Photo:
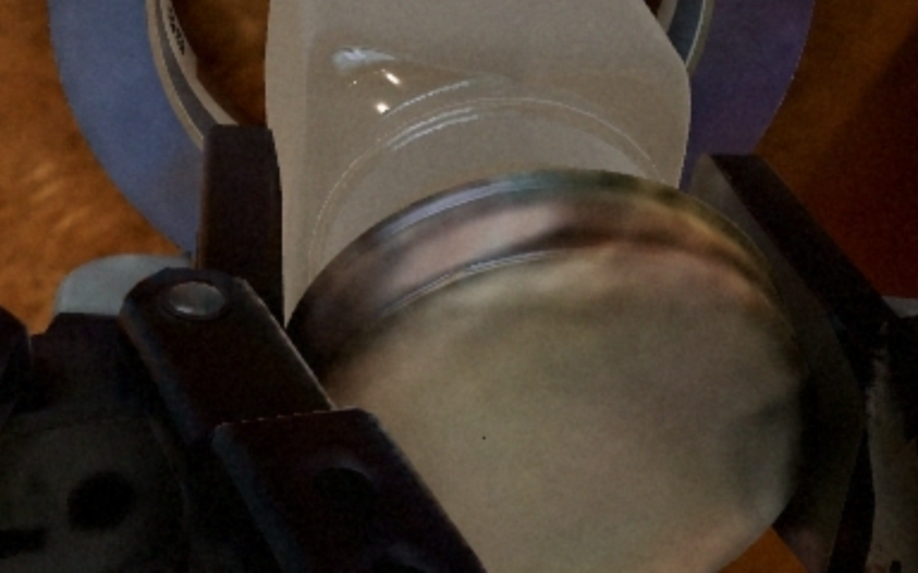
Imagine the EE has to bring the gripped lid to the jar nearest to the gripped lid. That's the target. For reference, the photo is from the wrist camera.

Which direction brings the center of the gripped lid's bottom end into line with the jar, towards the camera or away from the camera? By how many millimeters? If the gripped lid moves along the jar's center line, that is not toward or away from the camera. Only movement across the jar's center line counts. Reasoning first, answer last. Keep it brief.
Leading end at (527, 372), jar at (511, 327)
Gap along the axis ≈ 15.0 mm
Pushed straight on, it lands at (501, 285)
Its miss has a component of 42.9 px towards the camera
Scale that way ≈ 8.69 px/mm
Offset = 42.9 / 8.69 = 4.9 mm
Answer: away, 4.9 mm
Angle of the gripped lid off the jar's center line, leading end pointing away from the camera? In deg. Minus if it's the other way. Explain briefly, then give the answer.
If it were straight, the gripped lid would be seen about 35° from end-on
It's seen about 44° from end-on
Its rear end leans 44 - 35 = 9° away from the camera, so its leading end points towards the camera
Answer: -9
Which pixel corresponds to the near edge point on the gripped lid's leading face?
(468, 175)
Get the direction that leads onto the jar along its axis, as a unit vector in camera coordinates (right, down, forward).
[0.03, -0.41, 0.91]
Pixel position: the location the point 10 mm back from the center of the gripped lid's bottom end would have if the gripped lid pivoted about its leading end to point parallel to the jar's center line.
(547, 440)
